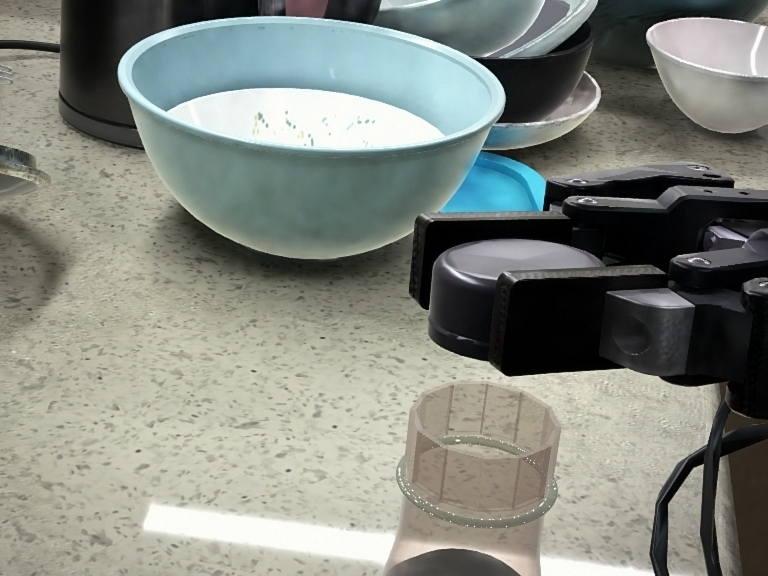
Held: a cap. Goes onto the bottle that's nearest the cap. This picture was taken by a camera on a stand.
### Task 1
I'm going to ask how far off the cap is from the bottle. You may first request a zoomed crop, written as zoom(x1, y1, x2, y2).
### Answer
zoom(340, 190, 710, 560)
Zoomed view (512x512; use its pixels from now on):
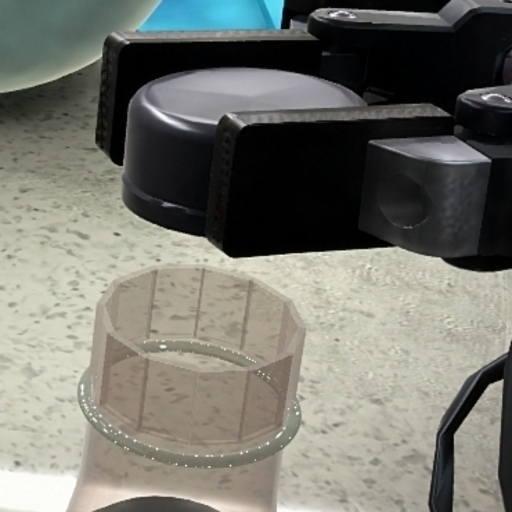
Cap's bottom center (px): [245, 199]
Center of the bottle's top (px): [201, 316]
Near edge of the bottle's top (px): [193, 370]
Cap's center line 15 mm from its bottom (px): [249, 112]
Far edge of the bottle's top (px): [208, 265]
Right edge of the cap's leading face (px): [372, 206]
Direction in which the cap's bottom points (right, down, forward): [-0.02, 0.95, 0.31]
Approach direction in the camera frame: [-0.09, 0.89, 0.44]
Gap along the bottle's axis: 23.9 mm
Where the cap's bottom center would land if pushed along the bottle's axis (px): [228, 324]
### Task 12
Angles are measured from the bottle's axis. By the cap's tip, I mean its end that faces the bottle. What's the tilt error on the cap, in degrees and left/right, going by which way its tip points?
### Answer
5° right
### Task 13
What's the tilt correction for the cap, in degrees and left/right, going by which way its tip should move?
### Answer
5° left
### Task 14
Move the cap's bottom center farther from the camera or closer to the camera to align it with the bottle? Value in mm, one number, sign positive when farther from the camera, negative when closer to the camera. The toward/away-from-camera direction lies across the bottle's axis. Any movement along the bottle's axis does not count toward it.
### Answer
+1.4
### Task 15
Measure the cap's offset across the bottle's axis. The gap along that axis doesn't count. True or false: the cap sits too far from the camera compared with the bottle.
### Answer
False
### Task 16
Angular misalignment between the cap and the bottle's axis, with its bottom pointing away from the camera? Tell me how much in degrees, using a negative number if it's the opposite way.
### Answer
-8
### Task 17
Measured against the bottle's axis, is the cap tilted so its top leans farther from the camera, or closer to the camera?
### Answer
Farther
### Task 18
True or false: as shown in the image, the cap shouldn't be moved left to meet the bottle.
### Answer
False
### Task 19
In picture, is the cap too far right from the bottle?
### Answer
Yes
